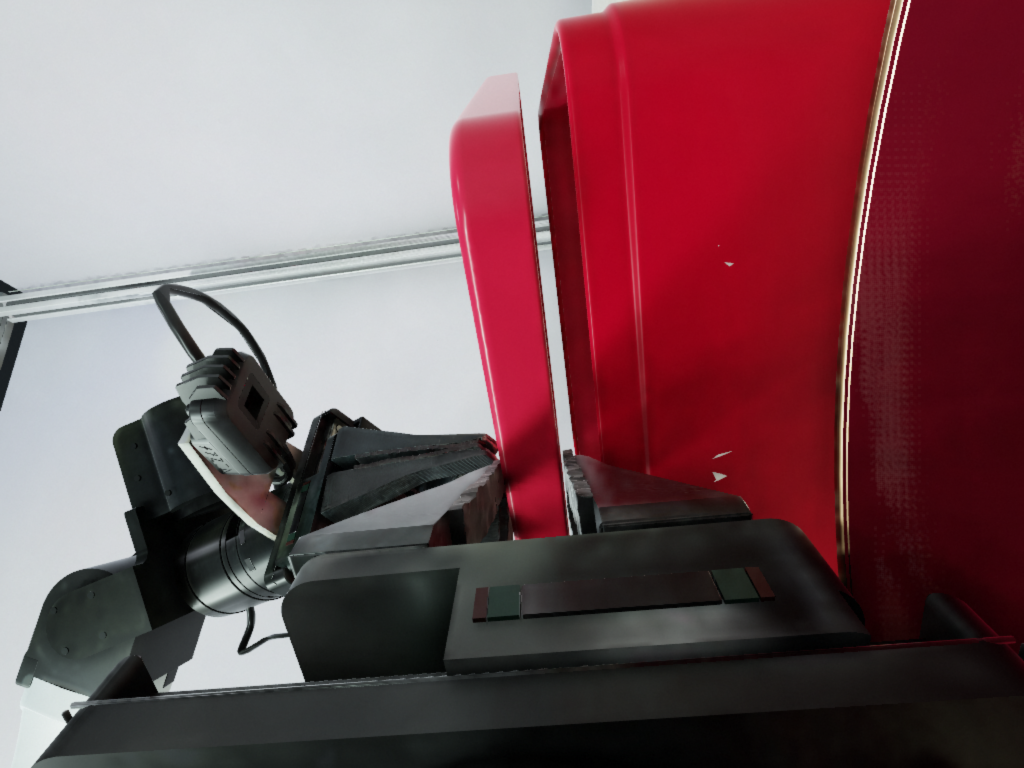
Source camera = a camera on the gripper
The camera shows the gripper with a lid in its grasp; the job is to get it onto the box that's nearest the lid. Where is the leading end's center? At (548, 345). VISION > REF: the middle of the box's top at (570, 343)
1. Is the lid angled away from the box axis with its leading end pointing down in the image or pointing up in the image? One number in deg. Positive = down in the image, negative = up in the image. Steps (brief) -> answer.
Leading end at (548, 345)
10 mm back along its center line: (523, 347)
If it were straight, that would be at (523, 348)
The difference has a component of 0.2 px up in the image
At about 2.51 px/mm, that's 0.2 / 2.51 = 0.1 mm
Its rear end leans asin(0.1 / 10) = 1° that way, so its leading end points down in the image
Final answer: 1
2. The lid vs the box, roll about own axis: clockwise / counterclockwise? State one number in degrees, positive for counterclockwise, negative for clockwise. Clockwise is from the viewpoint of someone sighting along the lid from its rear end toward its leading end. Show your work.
Across its leading end, its midline runs from (518, 84) to (567, 514)
Matched to the box, that would run from (519, 86) to (570, 541)
So it's rolled about 12° clockwise
Final answer: -12
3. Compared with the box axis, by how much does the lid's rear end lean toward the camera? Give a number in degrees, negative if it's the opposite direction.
-1
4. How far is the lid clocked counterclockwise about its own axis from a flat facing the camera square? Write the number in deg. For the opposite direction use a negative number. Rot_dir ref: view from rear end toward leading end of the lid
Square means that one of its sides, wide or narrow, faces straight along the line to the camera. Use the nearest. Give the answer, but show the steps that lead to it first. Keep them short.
Across its leading end, its midline runs from (518, 84) to (567, 514)
Square to the camera, that would run from (521, 107) to (573, 571)
So it's rolled about 28° clockwise
Final answer: -28
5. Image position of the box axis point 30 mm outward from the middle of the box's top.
(493, 353)
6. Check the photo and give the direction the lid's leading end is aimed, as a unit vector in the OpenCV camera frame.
[0.99, -0.11, -0.07]
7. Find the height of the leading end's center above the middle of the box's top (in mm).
8.5 mm
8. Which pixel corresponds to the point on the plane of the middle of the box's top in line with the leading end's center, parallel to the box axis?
(569, 342)
